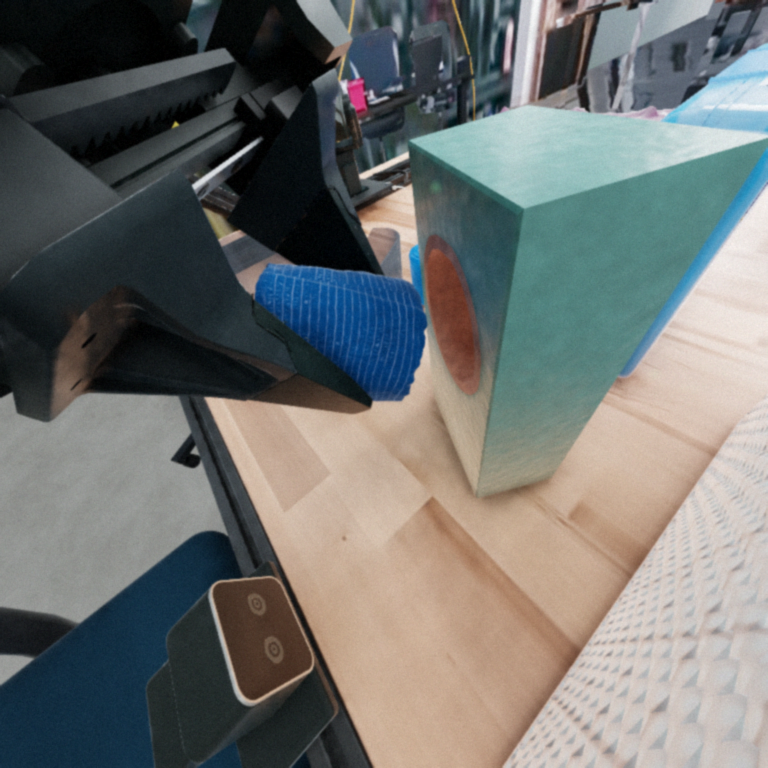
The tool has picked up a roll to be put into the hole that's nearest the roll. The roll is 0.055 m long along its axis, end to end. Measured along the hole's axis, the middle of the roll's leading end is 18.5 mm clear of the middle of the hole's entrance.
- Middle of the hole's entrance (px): (447, 319)
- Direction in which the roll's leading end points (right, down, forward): [0.98, 0.06, 0.21]
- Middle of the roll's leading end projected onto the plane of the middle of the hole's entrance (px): (450, 331)
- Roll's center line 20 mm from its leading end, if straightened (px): (360, 356)
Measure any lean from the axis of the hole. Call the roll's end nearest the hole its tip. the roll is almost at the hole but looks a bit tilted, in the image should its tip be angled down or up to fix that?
its tip should be angled up.
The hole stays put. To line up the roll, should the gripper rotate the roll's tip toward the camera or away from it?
Rotate the tip 11° toward the camera.
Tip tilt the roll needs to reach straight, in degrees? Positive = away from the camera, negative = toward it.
-11°
